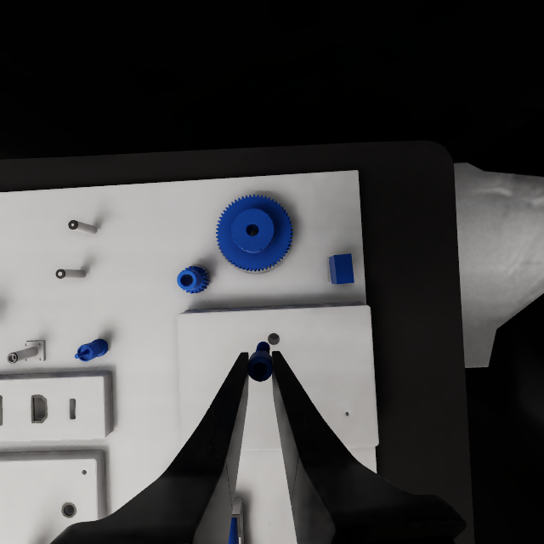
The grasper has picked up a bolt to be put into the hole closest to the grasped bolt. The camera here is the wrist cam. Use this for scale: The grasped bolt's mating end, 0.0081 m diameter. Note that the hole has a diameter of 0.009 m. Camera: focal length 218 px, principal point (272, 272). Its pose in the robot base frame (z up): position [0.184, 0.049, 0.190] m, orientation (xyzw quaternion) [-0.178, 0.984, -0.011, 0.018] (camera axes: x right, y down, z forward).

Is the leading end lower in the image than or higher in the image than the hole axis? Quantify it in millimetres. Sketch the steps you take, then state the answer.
Leading end at (263, 347), hole at (273, 338)
Gap along the axis ≈ 33.1 mm
Pushed straight in, it lands at (266, 334)
Its miss has a component of 4.9 px up in the image
Scale that way ≈ 1.31 px/mm
Offset = 4.9 / 1.31 = 3.7 mm
Final answer: 3.7 mm higher
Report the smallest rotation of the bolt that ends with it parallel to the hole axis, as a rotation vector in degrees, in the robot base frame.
[3, 2, 0]
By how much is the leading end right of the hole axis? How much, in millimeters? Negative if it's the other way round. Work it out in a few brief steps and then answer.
Leading end at (263, 347), hole at (273, 338)
Gap along the axis ≈ 33.1 mm
Pushed straight in, it lands at (266, 334)
Its miss has a component of 7.4 px left
Scale that way ≈ 1.3 px/mm
Offset = 7.4 / 1.3 = 5.7 mm
Final answer: -5.7
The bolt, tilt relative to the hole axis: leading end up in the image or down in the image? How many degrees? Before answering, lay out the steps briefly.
Leading end at (263, 347)
20 mm back along its center line: (261, 362)
If it were straight, that would be at (260, 359)
The difference has a component of 2.4 px down in the image
At about 1.92 px/mm, that's 2.4 / 1.92 = 1.2 mm
Its rear end leans asin(1.2 / 20) = 3° that way, so its leading end points up in the image
Final answer: 3 degrees up
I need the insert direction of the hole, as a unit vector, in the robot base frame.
[0.00, 0.00, -1.00]
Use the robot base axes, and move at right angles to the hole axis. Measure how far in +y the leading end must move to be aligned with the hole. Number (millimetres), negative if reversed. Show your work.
Move right ≈ 5.7 mm, along [-0.94, -0.35, 0.00]
Move down in the image ≈ 3.7 mm, along [-0.35, 0.94, 0.00]
y: 5.7 × -0.35 + 3.7 × 0.94 = 1.5 mm
Final answer: 1.5
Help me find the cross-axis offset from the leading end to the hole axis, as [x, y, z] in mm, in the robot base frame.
[-6.6, 1.5, 0.0]
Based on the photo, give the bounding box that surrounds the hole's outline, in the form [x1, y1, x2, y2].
[268, 333, 279, 344]
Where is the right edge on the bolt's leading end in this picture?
(270, 347)
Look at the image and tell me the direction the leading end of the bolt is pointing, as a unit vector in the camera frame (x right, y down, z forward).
[0.02, -0.03, 1.00]
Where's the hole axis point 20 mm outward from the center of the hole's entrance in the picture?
(273, 347)
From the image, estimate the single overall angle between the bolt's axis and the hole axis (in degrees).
4
